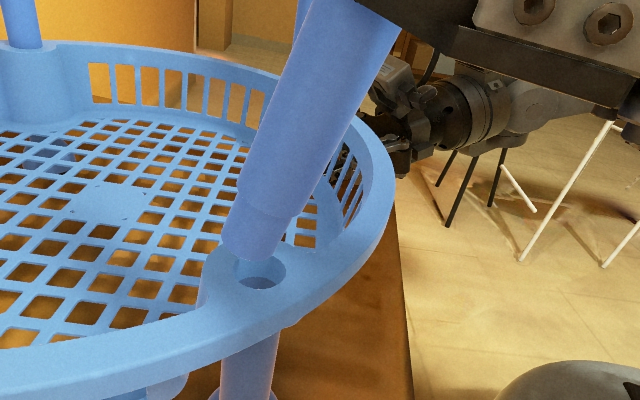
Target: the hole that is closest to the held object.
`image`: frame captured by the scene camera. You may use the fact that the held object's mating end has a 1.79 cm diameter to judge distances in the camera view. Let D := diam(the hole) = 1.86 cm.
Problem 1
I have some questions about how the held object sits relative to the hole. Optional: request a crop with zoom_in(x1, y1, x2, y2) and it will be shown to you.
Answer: zoom_in(40, 30, 380, 370)
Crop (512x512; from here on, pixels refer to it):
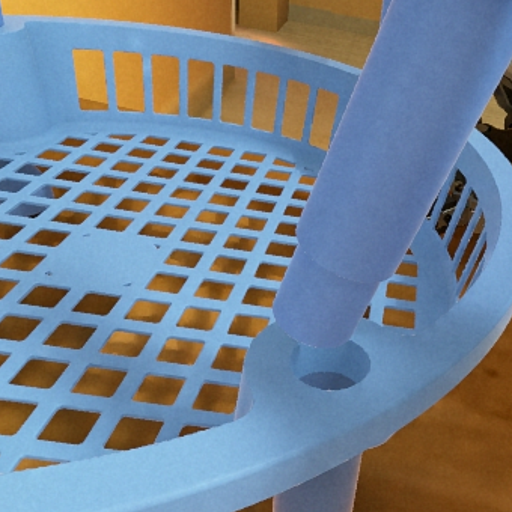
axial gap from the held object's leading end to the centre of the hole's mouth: 17 mm
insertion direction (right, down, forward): [-0.17, 0.84, 0.52]
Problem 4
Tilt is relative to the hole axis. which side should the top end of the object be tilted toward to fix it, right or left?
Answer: left
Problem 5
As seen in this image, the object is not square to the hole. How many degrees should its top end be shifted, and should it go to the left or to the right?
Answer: 16 degrees, to the left
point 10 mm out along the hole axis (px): [334, 328]
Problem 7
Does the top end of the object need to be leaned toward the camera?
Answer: No
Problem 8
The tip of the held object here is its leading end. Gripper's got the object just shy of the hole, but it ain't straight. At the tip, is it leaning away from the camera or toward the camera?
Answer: Away
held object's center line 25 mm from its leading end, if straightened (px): [321, 217]
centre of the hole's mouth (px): [330, 361]
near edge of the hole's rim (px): [327, 389]
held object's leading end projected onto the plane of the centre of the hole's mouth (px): [306, 378]
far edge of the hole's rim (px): [332, 335]
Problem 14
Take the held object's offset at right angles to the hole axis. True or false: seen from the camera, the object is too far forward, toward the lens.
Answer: True
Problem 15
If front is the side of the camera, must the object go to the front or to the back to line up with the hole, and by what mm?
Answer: To the back, 6 mm.
